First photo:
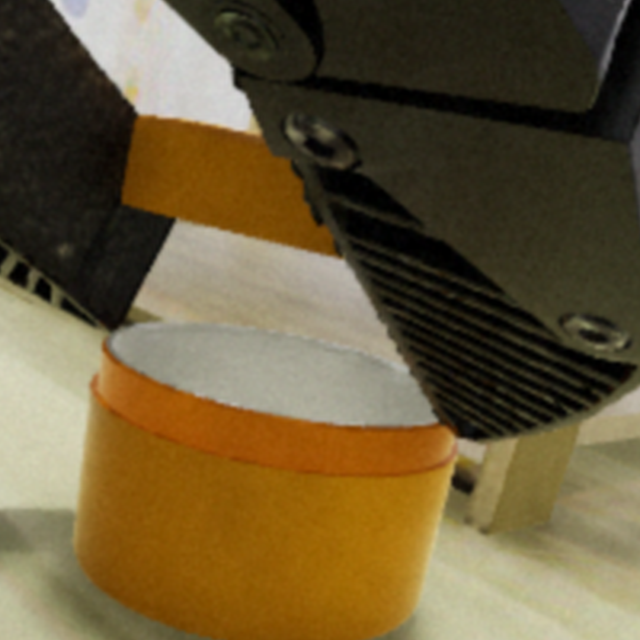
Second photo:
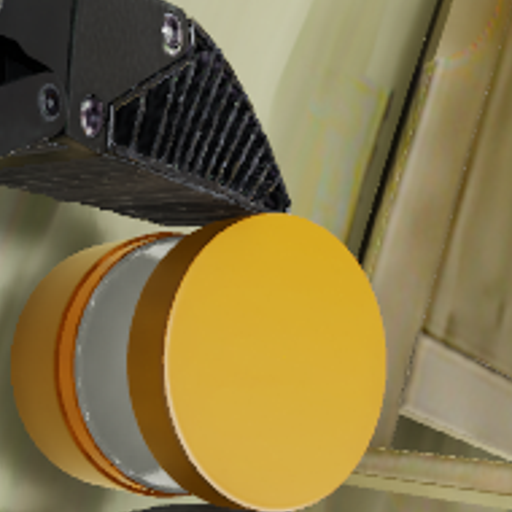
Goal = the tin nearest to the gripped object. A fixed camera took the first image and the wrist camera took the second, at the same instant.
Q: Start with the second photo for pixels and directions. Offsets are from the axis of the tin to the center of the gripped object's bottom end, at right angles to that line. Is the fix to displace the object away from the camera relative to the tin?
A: No
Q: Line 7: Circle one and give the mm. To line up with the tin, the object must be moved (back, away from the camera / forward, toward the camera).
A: Forward, toward the camera, 2.1 mm
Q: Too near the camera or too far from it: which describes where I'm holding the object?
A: Too far from it.
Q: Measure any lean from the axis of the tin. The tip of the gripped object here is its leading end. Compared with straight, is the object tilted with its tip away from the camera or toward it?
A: It's tilted with its tip toward the camera.
